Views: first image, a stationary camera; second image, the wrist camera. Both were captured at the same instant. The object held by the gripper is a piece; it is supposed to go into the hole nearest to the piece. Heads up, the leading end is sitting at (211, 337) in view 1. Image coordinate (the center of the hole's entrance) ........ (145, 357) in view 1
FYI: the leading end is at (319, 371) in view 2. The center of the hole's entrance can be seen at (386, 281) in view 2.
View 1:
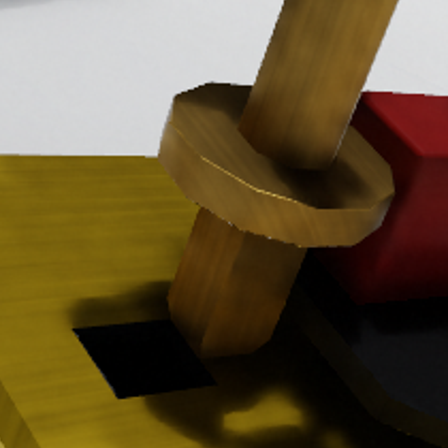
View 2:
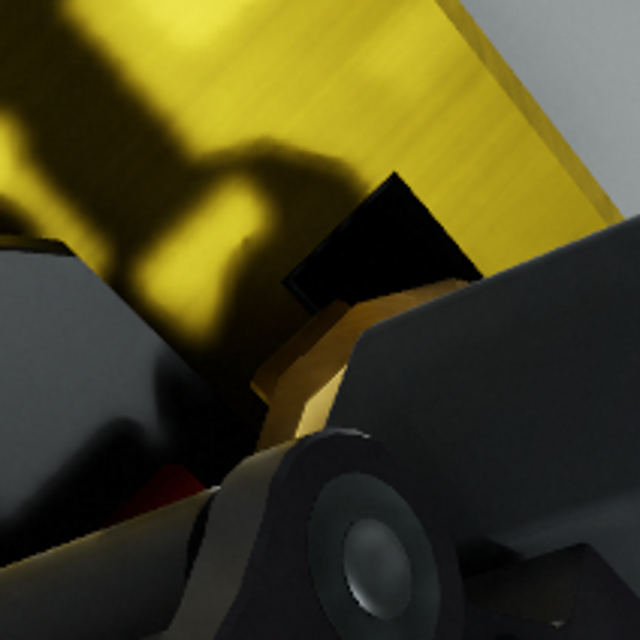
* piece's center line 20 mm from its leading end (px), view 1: (266, 196)
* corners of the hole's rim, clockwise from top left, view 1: (78, 331), (167, 322), (211, 382), (120, 395)
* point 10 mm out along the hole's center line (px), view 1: (169, 286)
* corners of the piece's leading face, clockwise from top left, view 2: (245, 372), (324, 296), (390, 370), (313, 443)
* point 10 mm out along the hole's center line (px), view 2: (439, 313)
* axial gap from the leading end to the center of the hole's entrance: 1.0 mm
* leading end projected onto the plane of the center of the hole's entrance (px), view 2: (314, 367)
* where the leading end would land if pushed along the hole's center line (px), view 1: (209, 344)
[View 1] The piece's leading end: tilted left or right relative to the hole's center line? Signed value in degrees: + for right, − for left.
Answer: -0.6
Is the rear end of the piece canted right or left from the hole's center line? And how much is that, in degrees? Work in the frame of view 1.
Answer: 0.6 degrees right
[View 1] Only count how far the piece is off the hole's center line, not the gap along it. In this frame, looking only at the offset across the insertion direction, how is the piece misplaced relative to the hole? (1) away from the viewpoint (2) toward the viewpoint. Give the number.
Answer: 1
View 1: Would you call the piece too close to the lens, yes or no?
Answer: No
